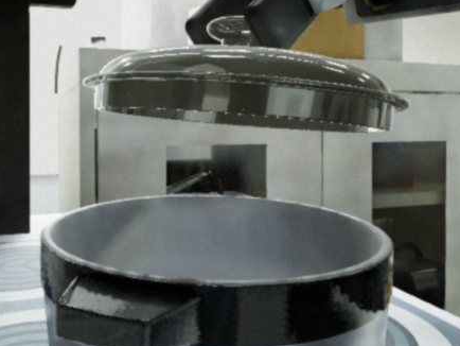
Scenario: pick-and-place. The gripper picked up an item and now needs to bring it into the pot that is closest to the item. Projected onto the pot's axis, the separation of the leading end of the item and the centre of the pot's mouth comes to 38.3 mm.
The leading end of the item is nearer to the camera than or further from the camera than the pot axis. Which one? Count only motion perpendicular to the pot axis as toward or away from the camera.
Further
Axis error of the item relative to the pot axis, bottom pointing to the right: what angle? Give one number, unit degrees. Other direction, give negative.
-4
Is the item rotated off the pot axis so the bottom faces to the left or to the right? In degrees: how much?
Left, 4 deg
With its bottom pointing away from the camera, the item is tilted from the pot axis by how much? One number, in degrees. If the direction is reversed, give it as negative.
-3
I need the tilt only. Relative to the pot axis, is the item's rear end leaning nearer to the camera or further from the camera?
Further
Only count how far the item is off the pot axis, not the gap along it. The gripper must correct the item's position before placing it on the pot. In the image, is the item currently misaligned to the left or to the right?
To the right
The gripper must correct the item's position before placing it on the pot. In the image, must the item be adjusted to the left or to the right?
To the left
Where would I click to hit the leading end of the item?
x=235, y=121
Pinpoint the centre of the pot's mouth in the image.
x=210, y=223
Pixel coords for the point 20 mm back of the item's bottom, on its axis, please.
x=240, y=71
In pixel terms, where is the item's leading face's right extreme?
x=382, y=134
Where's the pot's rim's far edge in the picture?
x=214, y=195
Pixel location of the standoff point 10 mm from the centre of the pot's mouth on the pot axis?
x=210, y=197
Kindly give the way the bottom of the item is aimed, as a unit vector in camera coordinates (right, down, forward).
[-0.09, 1.00, 0.00]
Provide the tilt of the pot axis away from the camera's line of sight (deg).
77 deg
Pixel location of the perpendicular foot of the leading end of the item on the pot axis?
x=211, y=122
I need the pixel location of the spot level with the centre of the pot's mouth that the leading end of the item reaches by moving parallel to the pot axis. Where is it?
x=235, y=216
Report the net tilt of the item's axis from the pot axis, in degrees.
6 deg
